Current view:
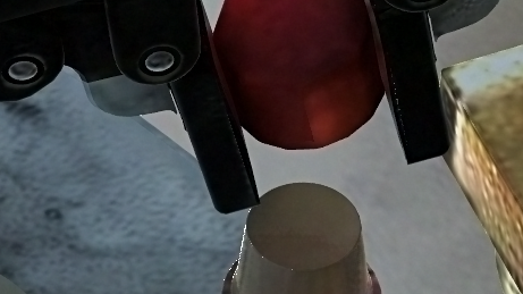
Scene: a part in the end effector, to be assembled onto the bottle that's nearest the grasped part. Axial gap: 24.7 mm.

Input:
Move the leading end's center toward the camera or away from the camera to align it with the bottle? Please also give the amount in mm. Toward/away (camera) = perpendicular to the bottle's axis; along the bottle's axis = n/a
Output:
Toward, 7.1 mm
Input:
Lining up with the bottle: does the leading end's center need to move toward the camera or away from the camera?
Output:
Toward
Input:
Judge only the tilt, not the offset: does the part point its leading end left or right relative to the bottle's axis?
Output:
Right
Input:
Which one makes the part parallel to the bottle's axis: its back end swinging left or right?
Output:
Right
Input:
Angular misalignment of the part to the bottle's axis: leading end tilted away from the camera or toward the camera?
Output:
Away
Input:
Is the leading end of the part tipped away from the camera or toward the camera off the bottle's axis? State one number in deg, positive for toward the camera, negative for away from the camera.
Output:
-4.2
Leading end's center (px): (307, 85)
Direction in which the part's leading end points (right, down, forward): [0.18, 0.59, 0.79]
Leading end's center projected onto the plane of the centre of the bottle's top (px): (303, 190)
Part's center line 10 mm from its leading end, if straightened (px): (309, 39)
